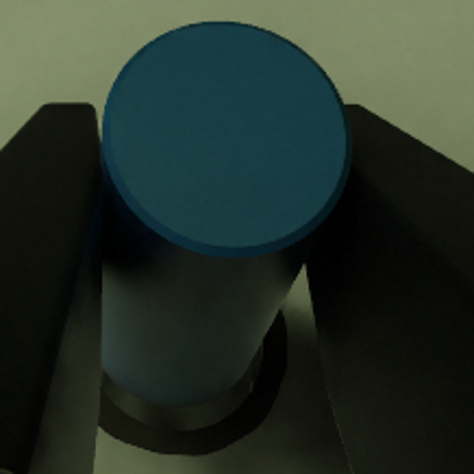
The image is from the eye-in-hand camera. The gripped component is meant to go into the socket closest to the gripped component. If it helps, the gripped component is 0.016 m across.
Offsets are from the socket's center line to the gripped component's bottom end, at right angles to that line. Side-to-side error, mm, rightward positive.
-0.6 mm
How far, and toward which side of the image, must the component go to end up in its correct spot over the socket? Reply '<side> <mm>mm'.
right 0.6mm
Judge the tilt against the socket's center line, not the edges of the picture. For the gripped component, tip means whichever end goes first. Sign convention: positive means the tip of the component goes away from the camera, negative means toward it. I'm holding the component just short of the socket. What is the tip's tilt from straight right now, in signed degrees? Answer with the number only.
6
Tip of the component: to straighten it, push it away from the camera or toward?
Toward
